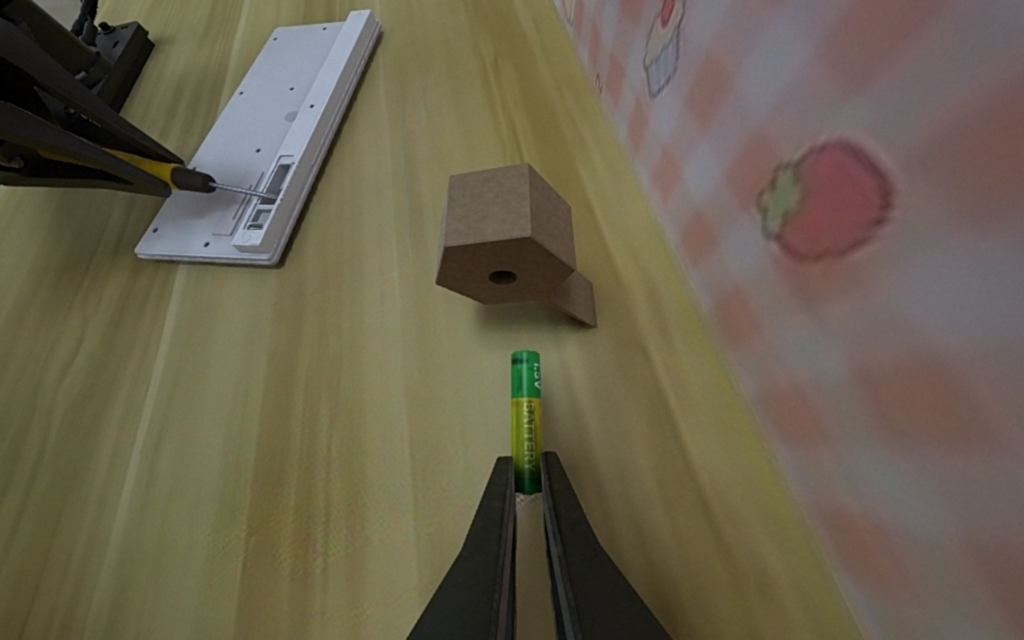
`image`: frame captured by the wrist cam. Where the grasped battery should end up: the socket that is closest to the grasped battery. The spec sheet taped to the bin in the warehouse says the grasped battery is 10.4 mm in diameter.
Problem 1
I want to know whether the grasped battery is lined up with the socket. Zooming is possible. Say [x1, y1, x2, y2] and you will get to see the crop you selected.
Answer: [390, 220, 630, 460]
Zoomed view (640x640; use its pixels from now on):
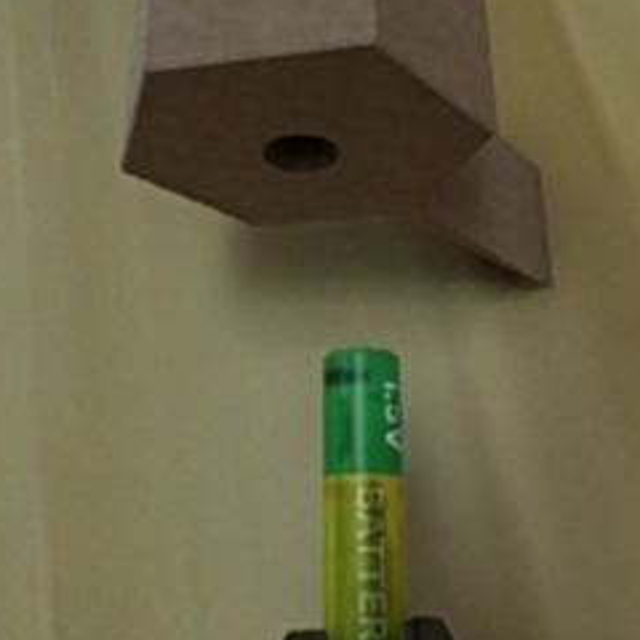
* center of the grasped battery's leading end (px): (360,355)
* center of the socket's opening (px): (301,154)
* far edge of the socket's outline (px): (302,172)
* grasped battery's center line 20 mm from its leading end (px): (363,510)
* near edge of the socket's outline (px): (299,134)
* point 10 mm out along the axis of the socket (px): (301,216)
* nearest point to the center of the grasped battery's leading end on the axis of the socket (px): (300,353)
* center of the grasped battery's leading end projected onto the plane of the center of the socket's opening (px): (356,159)
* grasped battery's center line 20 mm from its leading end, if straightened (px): (364,510)
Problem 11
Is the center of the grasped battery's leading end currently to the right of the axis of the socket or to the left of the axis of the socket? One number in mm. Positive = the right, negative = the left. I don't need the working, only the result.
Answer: 8.0
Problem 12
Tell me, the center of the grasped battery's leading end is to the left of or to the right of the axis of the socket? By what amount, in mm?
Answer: right, 8.0 mm
